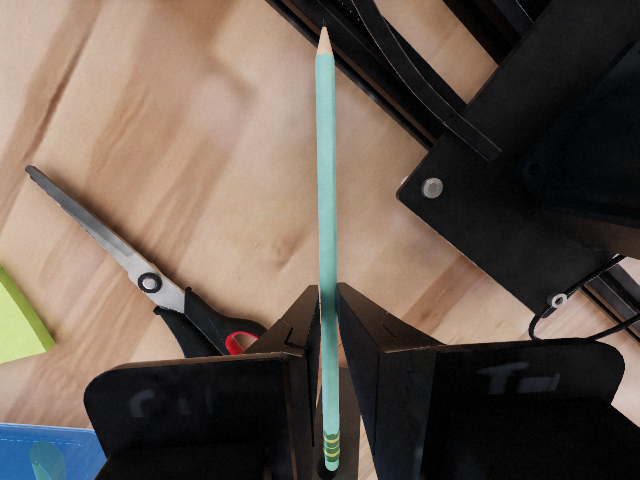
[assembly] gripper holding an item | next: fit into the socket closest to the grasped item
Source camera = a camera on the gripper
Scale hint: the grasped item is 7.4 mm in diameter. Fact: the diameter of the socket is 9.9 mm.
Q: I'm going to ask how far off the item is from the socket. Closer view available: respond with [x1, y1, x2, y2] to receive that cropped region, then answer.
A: [270, 380, 370, 480]
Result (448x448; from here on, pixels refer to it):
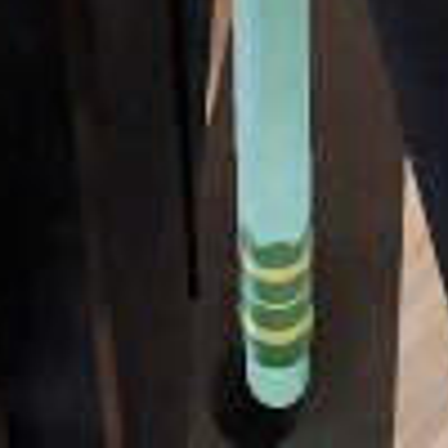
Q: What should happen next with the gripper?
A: Tilt the item's rear end 11° towards the camera, pivoting on its leading end. Shift the item 2.3 mm left. Then push it straight in.
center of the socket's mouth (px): x=255, y=394
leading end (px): x=277, y=381
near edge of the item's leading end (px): x=276, y=413
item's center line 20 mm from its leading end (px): x=274, y=207
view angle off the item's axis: 41°
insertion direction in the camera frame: [0.00, 0.95, 0.30]
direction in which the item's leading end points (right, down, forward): [0.02, 0.99, 0.12]
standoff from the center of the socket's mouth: 2.8 mm
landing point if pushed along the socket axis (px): x=276, y=399
